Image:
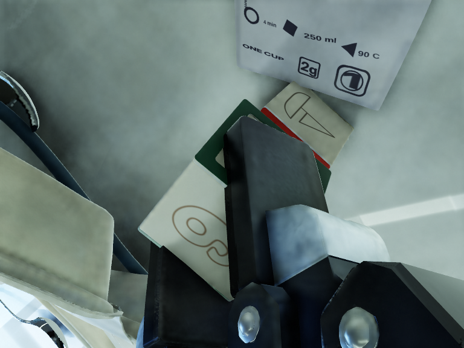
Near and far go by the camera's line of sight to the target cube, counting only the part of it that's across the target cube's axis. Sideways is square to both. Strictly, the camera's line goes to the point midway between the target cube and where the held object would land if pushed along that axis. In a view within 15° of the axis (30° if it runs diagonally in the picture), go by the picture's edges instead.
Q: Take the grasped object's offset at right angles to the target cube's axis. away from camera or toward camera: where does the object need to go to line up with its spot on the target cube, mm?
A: away from camera, 14.6 mm
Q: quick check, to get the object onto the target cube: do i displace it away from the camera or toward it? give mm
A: away from the camera, 14.6 mm
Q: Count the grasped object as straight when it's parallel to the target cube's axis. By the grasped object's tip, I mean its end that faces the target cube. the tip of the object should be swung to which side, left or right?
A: right
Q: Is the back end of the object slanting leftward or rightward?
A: It slants rightward.
